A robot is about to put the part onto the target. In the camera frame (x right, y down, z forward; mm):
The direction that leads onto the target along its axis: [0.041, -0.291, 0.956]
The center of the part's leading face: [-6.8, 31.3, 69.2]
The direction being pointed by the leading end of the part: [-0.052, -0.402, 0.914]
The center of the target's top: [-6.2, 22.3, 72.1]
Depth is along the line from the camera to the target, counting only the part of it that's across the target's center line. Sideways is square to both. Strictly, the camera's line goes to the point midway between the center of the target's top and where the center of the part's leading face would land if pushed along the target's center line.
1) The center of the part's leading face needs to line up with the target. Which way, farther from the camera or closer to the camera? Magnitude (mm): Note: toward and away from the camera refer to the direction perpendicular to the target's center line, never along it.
closer, 8 mm

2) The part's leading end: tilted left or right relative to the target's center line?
left

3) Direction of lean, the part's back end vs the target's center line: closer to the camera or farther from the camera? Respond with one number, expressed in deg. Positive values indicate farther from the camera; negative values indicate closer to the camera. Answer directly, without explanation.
6
